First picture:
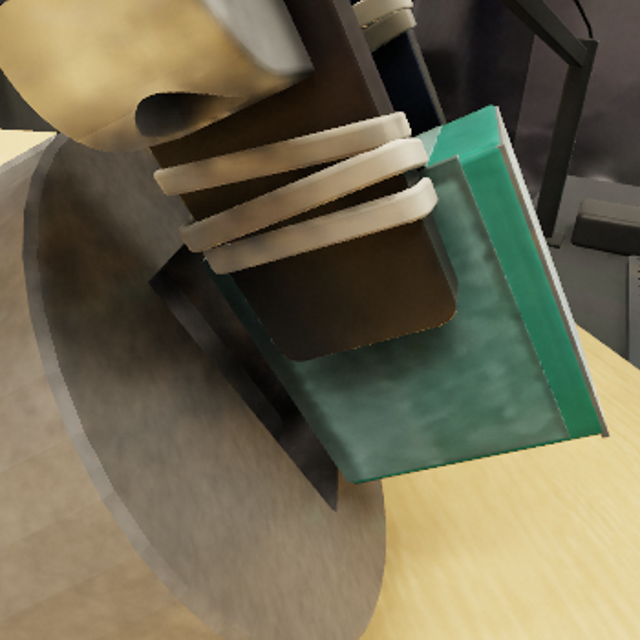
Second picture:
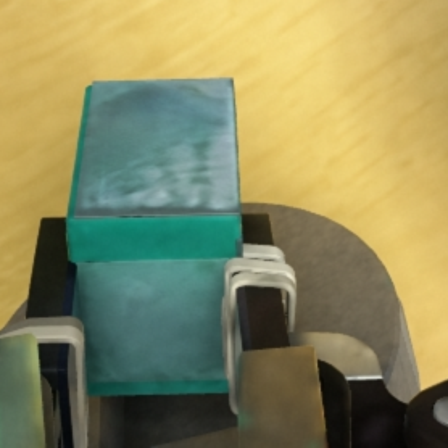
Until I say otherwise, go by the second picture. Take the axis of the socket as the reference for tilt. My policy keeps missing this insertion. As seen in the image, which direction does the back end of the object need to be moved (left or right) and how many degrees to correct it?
Left, 15.0 degrees
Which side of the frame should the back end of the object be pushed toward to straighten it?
Left
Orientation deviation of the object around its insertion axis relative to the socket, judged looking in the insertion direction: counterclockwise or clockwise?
clockwise
